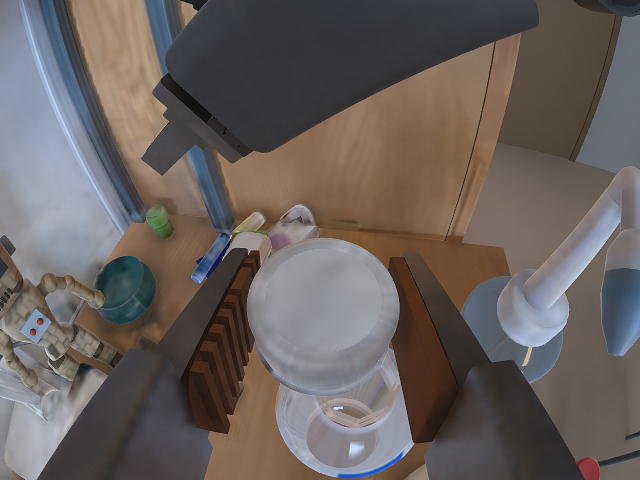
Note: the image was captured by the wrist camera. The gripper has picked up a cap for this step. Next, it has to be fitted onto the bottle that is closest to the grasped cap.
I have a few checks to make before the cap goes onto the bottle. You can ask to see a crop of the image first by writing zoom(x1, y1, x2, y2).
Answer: zoom(200, 220, 440, 460)
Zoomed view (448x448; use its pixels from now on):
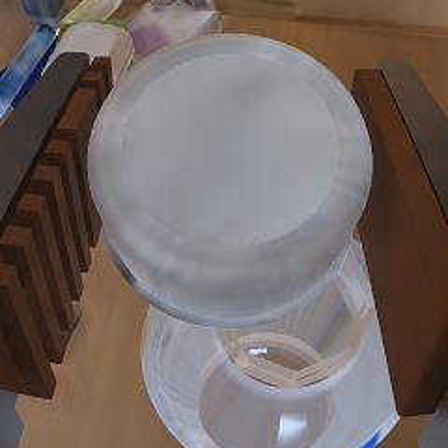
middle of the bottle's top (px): [295, 301]
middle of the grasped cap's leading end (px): [227, 205]
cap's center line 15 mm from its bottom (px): [230, 151]
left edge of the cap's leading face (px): [104, 191]
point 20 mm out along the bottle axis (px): [307, 257]
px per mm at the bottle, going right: 6.7
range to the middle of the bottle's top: 8.7 cm
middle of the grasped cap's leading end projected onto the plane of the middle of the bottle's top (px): [232, 264]
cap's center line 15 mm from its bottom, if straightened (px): [222, 140]
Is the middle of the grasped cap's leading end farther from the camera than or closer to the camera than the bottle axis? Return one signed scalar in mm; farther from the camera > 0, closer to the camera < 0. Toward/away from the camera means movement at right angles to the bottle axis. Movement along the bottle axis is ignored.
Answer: +5
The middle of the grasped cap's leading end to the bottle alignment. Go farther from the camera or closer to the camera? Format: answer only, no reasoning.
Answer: closer
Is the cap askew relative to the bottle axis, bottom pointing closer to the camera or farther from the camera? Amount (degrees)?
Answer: farther, 4°
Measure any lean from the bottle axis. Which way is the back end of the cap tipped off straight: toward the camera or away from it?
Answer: The back end is tipped toward the camera.
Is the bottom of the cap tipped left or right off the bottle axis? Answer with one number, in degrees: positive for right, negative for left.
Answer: -3
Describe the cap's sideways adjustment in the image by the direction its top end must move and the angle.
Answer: Left, 3°
